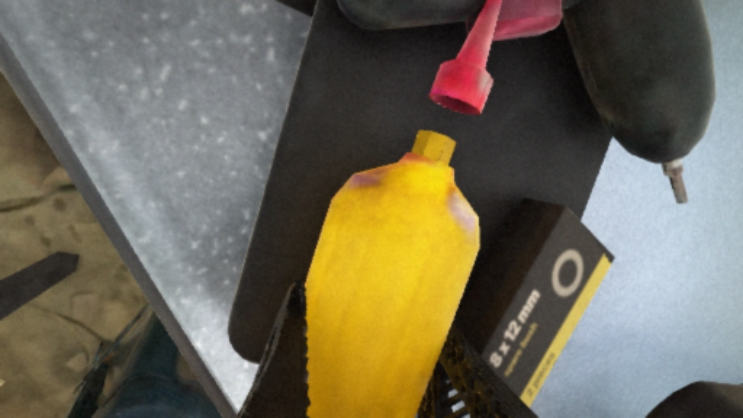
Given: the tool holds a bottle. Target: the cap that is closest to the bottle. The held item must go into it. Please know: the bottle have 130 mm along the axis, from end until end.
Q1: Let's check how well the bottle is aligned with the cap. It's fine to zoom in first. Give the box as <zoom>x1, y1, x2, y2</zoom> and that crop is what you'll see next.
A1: <zoom>310, 50, 530, 270</zoom>
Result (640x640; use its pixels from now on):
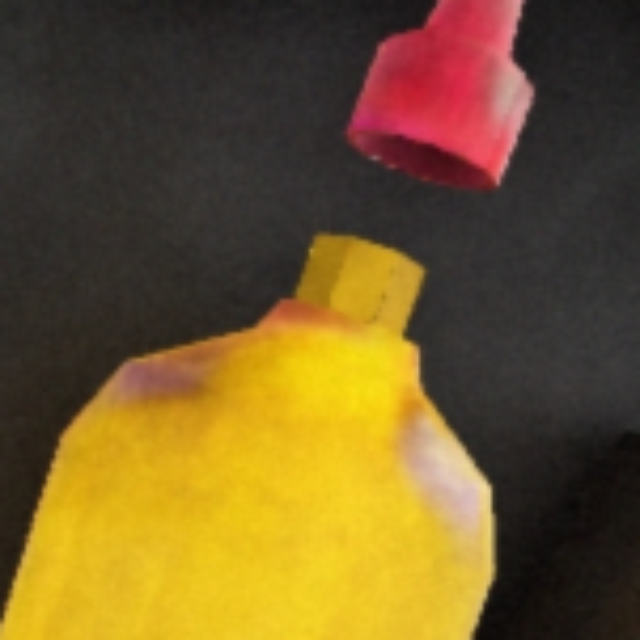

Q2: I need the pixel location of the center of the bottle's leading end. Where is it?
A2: [367, 257]

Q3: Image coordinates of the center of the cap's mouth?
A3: [421, 159]

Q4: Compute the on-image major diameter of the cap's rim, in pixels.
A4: 137

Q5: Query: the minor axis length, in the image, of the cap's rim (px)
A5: 32

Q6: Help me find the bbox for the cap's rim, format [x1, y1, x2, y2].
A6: [358, 131, 486, 185]

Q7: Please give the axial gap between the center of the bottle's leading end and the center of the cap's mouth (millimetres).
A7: 13.1

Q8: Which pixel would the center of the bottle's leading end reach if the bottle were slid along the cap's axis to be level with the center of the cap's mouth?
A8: [408, 158]

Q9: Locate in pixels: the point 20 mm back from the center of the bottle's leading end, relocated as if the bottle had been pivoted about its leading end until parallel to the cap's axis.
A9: [308, 400]

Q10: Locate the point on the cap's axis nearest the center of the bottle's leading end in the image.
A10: [380, 259]

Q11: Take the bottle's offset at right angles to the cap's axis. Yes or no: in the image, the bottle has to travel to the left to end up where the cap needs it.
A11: No

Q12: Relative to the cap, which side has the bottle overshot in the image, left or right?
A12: Left

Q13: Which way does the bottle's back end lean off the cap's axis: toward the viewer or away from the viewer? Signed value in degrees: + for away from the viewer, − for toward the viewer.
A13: -7

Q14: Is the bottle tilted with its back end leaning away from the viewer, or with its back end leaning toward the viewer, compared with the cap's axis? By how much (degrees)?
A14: 7° toward

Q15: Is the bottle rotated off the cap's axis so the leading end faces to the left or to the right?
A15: left

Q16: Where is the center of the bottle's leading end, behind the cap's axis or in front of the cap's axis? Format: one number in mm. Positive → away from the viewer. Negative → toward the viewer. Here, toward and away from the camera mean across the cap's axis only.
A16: 1.9
